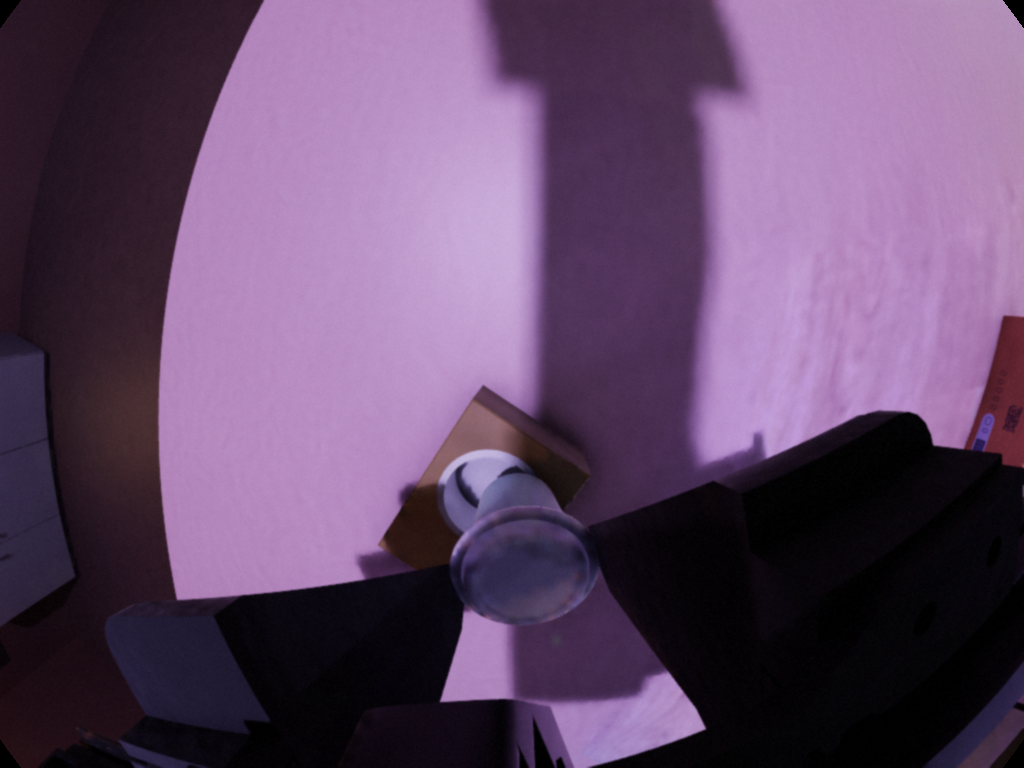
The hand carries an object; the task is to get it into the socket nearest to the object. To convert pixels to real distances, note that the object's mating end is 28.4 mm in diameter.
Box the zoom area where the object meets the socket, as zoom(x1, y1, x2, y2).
zoom(370, 410, 610, 650)
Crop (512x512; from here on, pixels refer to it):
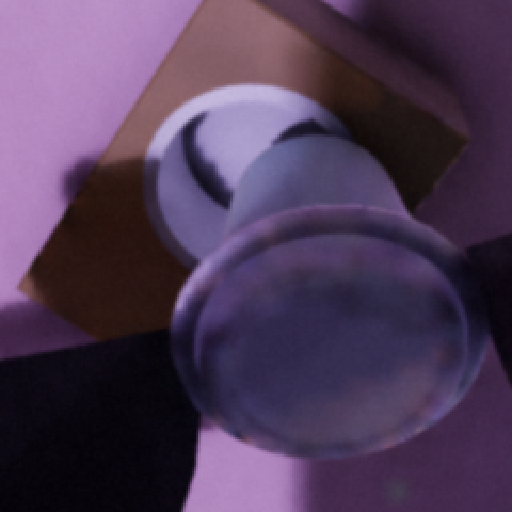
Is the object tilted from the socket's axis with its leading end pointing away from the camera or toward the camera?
toward
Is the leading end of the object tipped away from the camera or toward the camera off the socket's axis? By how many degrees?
toward, 2 deg
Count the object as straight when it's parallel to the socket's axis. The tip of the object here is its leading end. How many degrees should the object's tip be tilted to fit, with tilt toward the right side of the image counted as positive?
7°
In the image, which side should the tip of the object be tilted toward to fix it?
Right
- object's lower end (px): (312, 202)
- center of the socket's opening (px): (255, 193)
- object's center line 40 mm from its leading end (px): (334, 363)
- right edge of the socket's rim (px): (353, 211)
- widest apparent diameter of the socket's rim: 199 px
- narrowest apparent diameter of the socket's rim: 177 px
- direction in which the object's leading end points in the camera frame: [-0.05, -0.22, 0.98]
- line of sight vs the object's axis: 29 deg
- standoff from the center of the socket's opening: 1.5 mm
